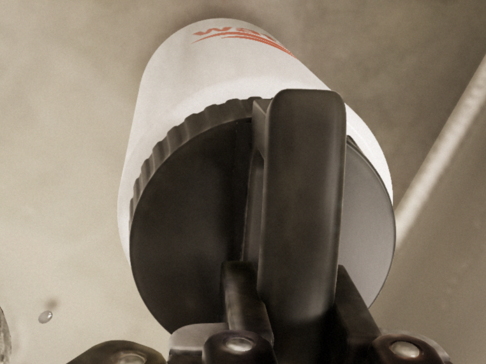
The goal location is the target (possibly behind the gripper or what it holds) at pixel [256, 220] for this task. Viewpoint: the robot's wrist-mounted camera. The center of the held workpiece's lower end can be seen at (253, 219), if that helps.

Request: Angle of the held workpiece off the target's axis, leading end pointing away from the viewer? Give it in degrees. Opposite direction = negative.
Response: -0.7
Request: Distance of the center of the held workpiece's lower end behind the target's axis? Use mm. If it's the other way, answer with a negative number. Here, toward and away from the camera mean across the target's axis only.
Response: -13
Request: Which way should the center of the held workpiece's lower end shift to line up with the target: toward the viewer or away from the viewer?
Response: Away
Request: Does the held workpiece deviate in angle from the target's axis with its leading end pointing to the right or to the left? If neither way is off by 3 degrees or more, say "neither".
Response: neither
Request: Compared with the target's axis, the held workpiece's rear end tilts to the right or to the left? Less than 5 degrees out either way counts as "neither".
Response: neither
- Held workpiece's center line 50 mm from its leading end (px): (281, 298)
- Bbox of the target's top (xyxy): [123, 87, 388, 334]
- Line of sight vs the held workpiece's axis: 21.5 degrees
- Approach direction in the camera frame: [-0.01, -0.37, 0.93]
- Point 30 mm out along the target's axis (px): (267, 255)
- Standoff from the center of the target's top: 31 mm
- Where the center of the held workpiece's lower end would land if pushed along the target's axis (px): (242, 185)
